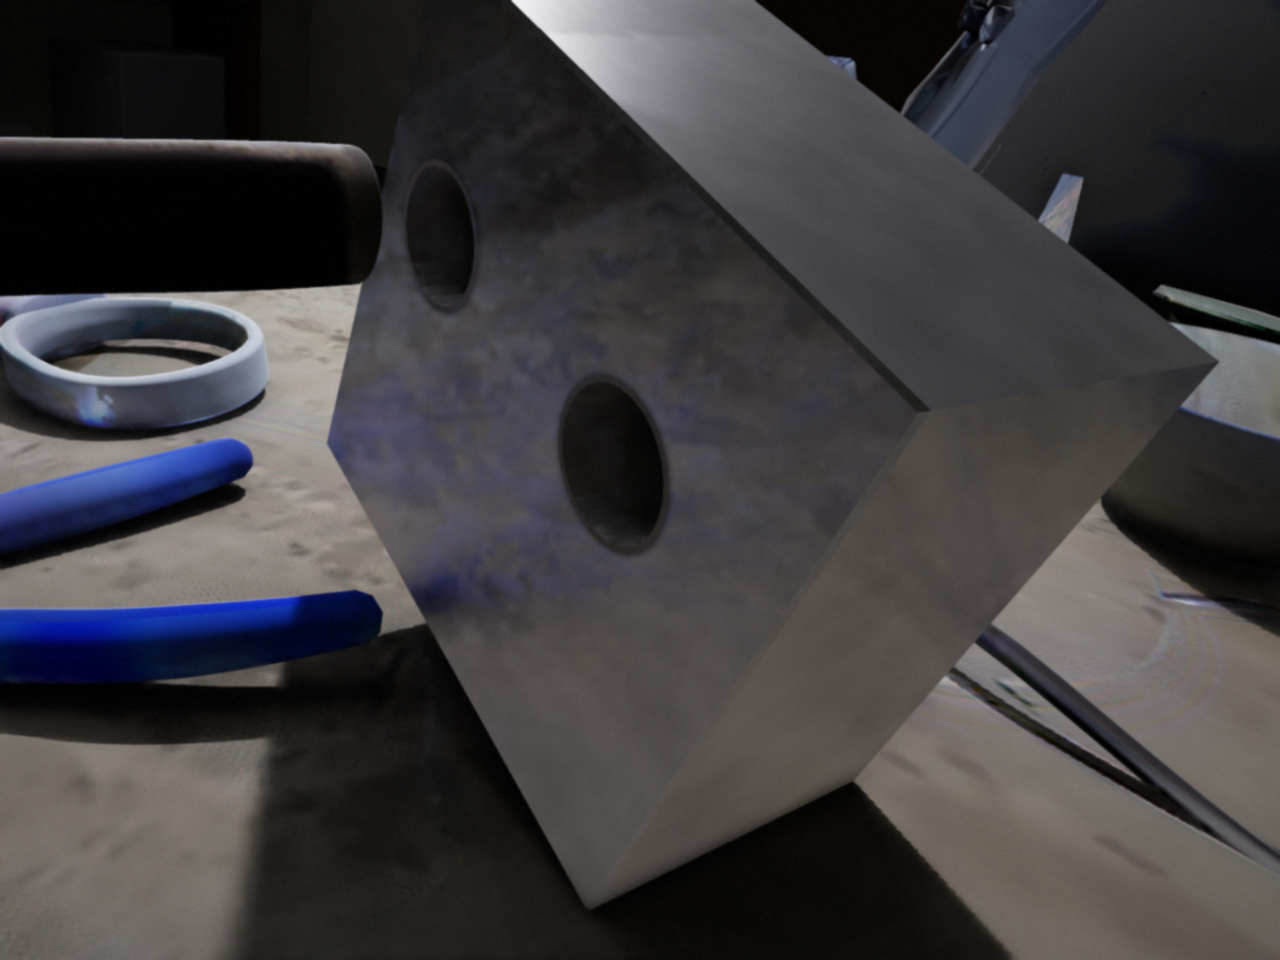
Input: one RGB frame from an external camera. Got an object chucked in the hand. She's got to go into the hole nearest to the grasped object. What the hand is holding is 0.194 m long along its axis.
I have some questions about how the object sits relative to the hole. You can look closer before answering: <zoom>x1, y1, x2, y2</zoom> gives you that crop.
<zoom>0, 0, 680, 680</zoom>
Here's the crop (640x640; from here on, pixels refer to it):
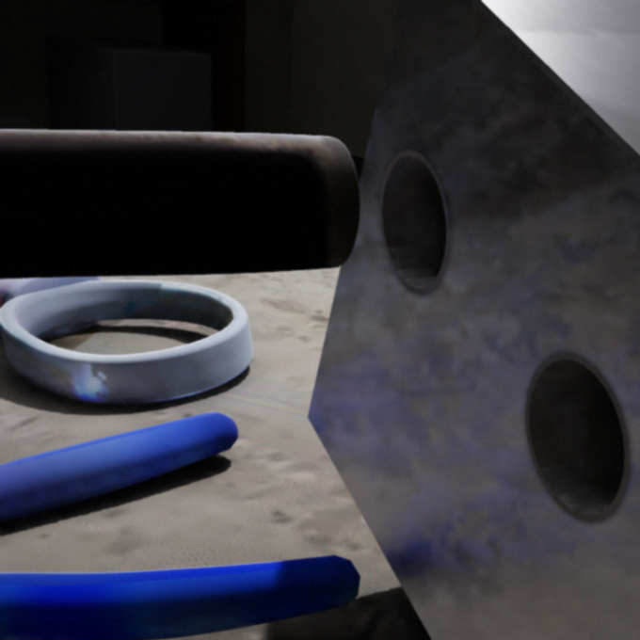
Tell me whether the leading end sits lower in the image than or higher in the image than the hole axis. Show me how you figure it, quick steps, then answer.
Leading end at x=337, y=203, hole at x=412, y=223
Gap along the axis ≈ 10.0 mm
Pushed straight in, it lands at x=401, y=203
Its miss has a component of 19.9 px up in the image
Scale that way ≈ 7.05 px/mm
Offset = 19.9 / 7.05 = 2.8 mm
=> higher
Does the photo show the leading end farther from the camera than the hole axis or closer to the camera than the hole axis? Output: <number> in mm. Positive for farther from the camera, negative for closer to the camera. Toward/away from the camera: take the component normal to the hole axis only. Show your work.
Leading end at x=337, y=203, hole at x=412, y=223
Gap along the axis ≈ 10.0 mm
Pushed straight in, it lands at x=401, y=203
Its miss has a component of 10.4 px farther from the camera
Scale that way ≈ 3.26 px/mm
Offset = 10.4 / 3.26 = 3.2 mm
=> 3.2
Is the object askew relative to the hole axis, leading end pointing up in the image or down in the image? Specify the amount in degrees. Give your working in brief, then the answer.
Leading end at x=337, y=203
30 mm back along its center line: x=104, y=203
If it were straight, that would be at x=105, y=200
The difference has a component of 3.1 px down in the image
At about 8.49 px/mm, that's 3.1 / 8.49 = 0.4 mm
Its rear end leans asin(0.4 / 30) = 1° that way, so its leading end points up in the image
=> up, 1 degree
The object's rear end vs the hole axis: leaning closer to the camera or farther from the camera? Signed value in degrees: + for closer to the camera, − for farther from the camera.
-1
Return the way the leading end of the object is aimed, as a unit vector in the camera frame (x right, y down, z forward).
[0.79, -0.15, 0.60]
